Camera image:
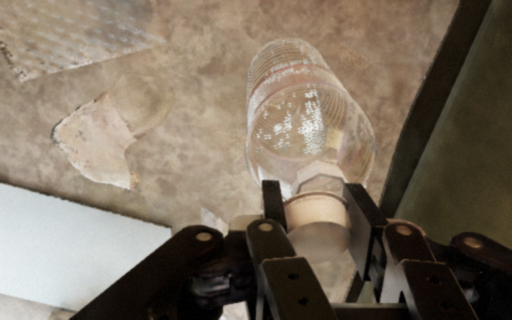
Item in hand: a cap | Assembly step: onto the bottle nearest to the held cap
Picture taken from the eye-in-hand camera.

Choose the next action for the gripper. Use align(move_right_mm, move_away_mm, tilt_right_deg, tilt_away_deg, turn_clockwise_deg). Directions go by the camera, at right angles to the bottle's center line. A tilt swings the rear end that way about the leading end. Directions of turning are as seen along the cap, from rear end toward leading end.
align(6.1, -0.1, 0, -16, 0)
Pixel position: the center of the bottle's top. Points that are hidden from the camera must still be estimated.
(322, 198)
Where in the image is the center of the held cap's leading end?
(311, 215)
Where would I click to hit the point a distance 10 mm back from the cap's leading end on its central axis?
(315, 235)
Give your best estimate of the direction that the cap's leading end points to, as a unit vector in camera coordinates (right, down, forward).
[-0.08, -0.67, 0.74]
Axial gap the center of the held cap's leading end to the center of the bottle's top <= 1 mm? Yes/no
no
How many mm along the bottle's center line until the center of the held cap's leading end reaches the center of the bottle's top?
9.9 mm
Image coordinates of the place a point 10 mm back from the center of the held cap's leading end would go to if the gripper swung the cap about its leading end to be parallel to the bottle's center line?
(314, 230)
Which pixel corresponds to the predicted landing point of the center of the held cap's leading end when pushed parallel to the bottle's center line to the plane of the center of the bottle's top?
(308, 202)
